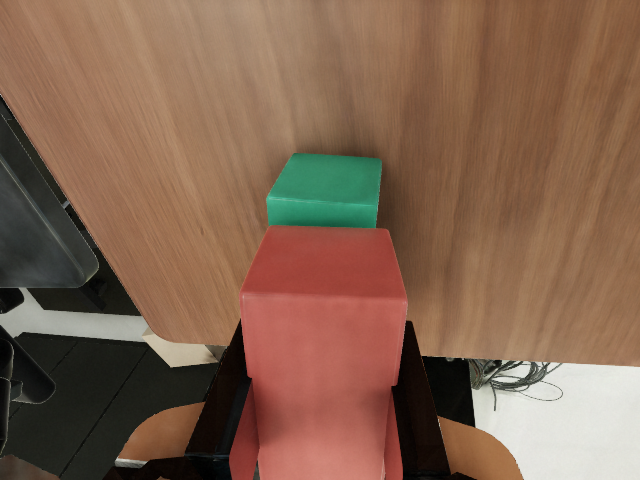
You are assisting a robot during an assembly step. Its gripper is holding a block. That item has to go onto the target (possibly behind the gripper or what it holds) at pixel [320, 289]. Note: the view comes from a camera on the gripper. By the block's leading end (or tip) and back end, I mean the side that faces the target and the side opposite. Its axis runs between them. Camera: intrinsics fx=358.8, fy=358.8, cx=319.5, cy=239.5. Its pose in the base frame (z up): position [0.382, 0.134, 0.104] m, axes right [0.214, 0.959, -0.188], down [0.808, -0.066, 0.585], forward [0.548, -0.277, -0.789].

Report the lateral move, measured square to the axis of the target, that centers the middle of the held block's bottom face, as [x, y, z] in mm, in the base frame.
[-4.2, -2.8, 0.0]
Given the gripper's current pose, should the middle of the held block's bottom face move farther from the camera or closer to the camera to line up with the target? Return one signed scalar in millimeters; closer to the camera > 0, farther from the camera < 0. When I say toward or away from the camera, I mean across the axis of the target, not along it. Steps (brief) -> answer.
Leading end at (326, 324), target at (320, 289)
Gap along the axis ≈ 9.7 mm
Pushed straight on, it lands at (332, 299)
Its miss has a component of 6.9 px farther from the camera
Scale that way ≈ 2.38 px/mm
Offset = 6.9 / 2.38 = 2.9 mm
=> +2.9
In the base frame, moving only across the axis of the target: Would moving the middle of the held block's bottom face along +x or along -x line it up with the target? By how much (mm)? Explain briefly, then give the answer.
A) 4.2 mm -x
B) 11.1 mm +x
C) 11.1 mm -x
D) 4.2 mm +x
Move right ≈ -4.1 mm, along [0.37, 0.93, 0.00]
Move farther from the camera ≈ -2.9 mm, along [0.93, -0.37, 0.00]
x: -4.1 × 0.37 + -2.9 × 0.93 = -4.2 mm
=> A
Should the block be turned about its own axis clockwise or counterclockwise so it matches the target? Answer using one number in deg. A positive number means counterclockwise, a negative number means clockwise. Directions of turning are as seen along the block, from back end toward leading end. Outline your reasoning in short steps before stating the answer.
Across its leading end, its midline runs from (274, 321) to (379, 326)
Matched to the target, that would run from (274, 321) to (379, 327)
So it's rolled about 1° counterclockwise
=> -1
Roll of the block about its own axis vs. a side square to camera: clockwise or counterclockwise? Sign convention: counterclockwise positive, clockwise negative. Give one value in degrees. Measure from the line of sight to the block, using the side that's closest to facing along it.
+3
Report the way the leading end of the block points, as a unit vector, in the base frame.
[0.15, -0.16, -0.98]
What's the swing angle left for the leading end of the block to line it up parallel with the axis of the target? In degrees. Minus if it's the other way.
-5
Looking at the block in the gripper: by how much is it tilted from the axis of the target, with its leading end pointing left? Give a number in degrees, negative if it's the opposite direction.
+5
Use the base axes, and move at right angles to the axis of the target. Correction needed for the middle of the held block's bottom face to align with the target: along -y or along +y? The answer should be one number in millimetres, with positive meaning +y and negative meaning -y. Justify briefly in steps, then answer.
Move right ≈ -4.1 mm, along [0.37, 0.93, 0.00]
Move farther from the camera ≈ -2.9 mm, along [0.93, -0.37, 0.00]
y: -4.1 × 0.93 + -2.9 × -0.37 = -2.7 mm
=> -2.7
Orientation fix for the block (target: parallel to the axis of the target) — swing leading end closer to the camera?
Yes
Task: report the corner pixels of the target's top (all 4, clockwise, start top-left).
(263, 195), (379, 206), (362, 358), (280, 345)
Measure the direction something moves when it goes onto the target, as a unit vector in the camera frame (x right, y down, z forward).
[0.19, -0.58, 0.79]
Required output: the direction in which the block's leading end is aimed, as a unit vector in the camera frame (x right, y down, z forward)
[0.07, -0.44, 0.90]
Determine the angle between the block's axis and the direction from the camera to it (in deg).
39
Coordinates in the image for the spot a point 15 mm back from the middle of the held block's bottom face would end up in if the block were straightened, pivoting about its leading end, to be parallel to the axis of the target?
(315, 371)
